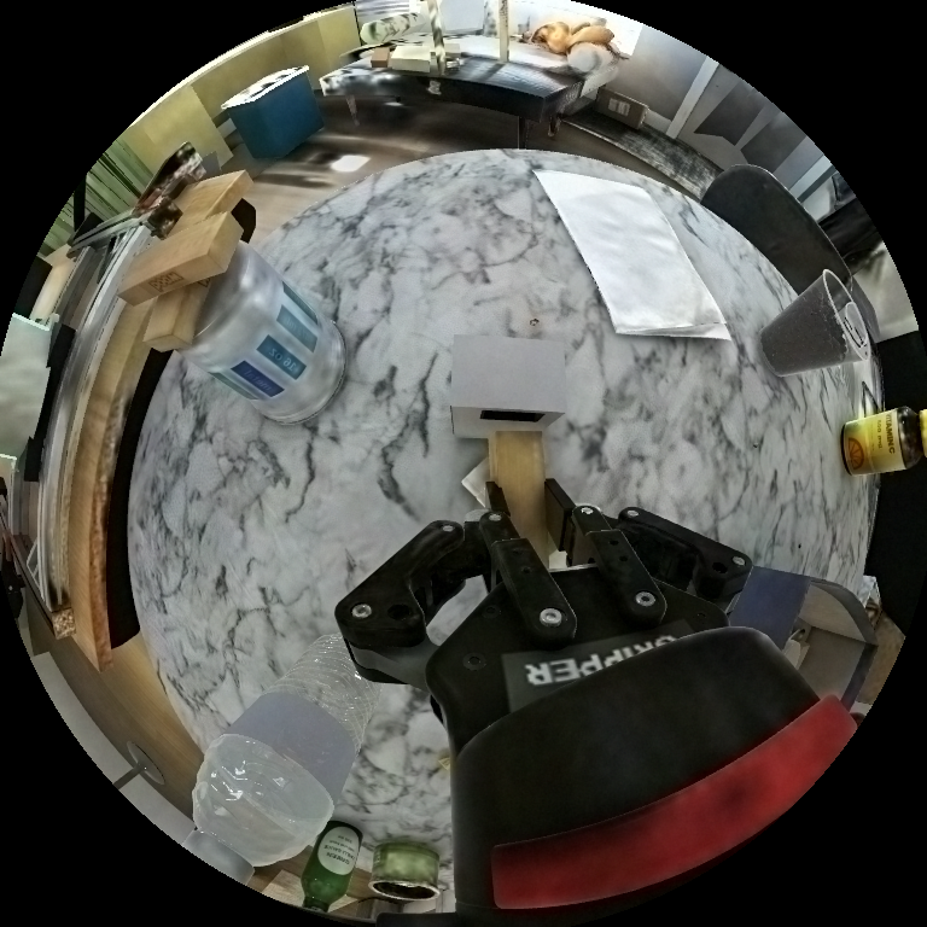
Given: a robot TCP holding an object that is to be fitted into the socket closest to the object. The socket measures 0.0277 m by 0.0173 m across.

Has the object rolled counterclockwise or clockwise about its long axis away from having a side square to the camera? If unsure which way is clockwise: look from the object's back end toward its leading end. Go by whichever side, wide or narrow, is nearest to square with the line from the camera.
clockwise
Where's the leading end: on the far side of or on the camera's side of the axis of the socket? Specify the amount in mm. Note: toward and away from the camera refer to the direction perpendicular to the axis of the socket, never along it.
Can't tell exactly from this view: somewhere between 4.0 mm to the far side and 15.0 mm to the far side. I'd look again from closer, or from another side.
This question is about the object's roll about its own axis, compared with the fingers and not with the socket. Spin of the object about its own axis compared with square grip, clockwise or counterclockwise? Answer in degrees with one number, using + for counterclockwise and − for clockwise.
-10
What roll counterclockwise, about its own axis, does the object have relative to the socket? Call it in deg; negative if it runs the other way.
-10
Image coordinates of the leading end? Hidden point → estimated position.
(514, 433)
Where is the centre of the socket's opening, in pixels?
(511, 416)
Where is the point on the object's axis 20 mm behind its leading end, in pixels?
(517, 472)
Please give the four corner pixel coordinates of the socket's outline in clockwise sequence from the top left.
(485, 410), (542, 413), (534, 421), (482, 418)
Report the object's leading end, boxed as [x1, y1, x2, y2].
[487, 430, 542, 436]
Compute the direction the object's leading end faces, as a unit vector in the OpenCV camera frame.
[-0.04, -0.99, 0.11]
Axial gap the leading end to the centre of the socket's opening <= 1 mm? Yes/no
no
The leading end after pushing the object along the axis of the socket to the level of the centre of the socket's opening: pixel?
(514, 419)
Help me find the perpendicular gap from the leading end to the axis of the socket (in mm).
7.9
